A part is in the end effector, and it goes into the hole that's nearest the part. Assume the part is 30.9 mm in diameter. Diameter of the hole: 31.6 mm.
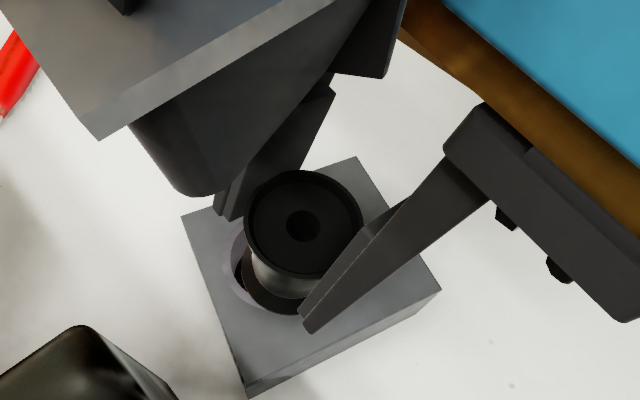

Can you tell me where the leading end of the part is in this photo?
[289, 267]
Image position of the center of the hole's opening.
[277, 256]
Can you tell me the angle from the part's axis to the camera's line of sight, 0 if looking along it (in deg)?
21
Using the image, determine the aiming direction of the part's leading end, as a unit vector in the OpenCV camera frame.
[-0.18, 0.49, 0.85]
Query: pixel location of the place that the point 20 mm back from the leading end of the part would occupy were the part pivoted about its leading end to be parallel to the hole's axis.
[293, 240]
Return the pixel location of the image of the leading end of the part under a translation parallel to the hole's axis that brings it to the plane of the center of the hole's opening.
[288, 272]
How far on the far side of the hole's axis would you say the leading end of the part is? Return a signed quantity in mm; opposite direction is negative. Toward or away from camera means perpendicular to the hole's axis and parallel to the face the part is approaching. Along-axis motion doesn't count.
-6
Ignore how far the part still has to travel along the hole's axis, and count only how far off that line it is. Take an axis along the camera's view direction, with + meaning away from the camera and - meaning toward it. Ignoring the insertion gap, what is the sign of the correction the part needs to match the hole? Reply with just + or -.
+
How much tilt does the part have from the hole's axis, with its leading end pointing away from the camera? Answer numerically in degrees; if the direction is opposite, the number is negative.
+1
